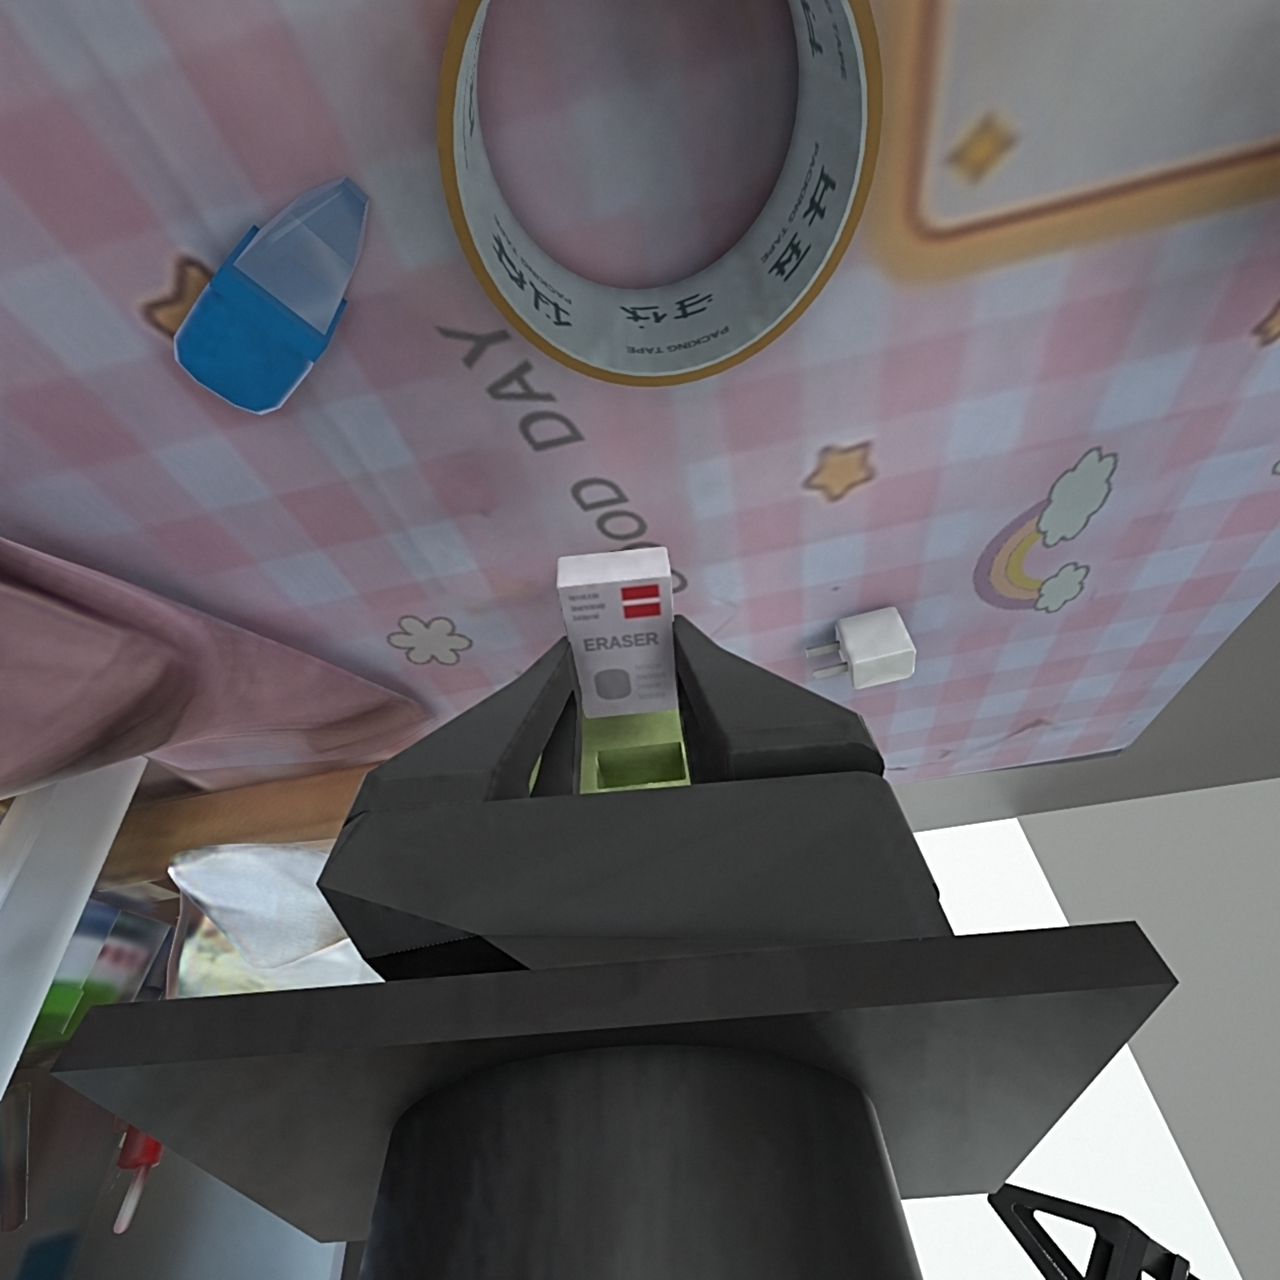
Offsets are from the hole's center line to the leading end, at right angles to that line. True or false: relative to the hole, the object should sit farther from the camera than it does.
False
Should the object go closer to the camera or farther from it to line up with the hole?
Closer
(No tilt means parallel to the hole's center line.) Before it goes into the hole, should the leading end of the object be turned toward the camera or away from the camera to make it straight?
away
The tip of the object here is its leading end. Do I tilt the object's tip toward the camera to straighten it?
No.
